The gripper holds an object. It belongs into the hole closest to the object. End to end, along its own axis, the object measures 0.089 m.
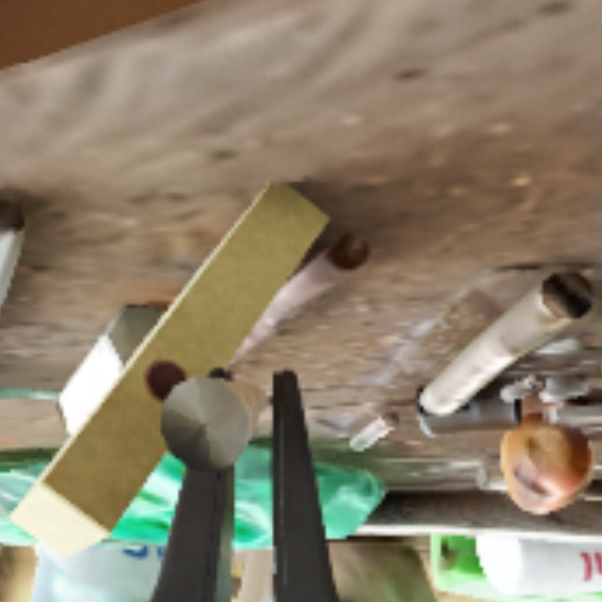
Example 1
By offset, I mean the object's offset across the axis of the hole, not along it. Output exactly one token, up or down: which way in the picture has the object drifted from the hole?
down
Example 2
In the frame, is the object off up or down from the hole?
down
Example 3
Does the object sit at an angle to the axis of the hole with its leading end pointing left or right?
Right
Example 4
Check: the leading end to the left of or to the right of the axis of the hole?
Right
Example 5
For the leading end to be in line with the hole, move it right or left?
Left
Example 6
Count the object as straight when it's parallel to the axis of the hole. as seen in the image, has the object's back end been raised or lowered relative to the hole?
it's been lowered.
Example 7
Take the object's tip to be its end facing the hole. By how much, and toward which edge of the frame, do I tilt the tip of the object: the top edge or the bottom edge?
16° toward the bottom edge
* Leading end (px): (250, 400)
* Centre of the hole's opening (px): (167, 381)
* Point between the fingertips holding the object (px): (256, 385)
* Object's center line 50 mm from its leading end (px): (235, 408)
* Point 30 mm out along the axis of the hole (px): (229, 321)
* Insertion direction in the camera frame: [-0.35, 0.33, 0.88]
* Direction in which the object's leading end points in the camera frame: [0.04, 0.09, 1.00]
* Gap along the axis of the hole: 0.42 cm
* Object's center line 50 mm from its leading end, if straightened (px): (410, 291)
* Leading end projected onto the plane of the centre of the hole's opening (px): (241, 406)
